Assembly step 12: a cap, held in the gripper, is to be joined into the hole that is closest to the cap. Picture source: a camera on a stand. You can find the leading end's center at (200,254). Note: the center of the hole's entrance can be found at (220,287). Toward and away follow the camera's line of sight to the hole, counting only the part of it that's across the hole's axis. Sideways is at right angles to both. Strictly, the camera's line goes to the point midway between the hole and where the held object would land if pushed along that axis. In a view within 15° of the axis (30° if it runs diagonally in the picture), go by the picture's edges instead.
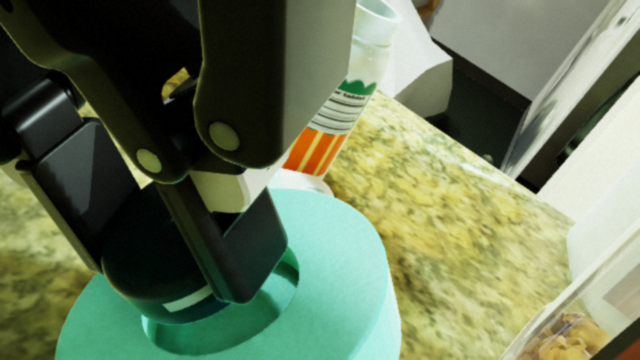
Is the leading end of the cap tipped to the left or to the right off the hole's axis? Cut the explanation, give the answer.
Right
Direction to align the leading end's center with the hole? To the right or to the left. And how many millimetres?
Right, 0.9 mm
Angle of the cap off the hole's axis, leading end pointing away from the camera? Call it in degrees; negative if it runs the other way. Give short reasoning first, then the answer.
Leading end at (200,254)
10 mm back along its center line: (181,231)
If it were straight, that would be at (186,225)
The difference has a component of 2.9 px nearer to the camera
At about 2.18 px/mm, that's 2.9 / 2.18 = 1.3 mm
Its rear end leans asin(1.3 / 10) = 7° that way, so its leading end points further from the camera
Answer: 7
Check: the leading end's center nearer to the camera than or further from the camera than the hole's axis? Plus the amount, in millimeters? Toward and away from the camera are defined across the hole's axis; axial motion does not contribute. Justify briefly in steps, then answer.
Leading end at (200,254), hole at (220,287)
Gap along the axis ≈ 7.3 mm
Pushed straight in, it lands at (210,274)
Its miss has a component of 16.3 px further from the camera
Scale that way ≈ 2.4 px/mm
Offset = 16.3 / 2.4 = 6.8 mm
Answer: Further, 6.8 mm
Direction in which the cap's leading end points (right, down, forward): [0.32, 0.66, 0.68]
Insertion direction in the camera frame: [0.23, 0.81, 0.54]
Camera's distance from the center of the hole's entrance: 14.7 cm
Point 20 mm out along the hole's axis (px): (192,228)
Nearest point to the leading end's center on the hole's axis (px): (210,267)
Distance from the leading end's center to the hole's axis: 6.8 mm
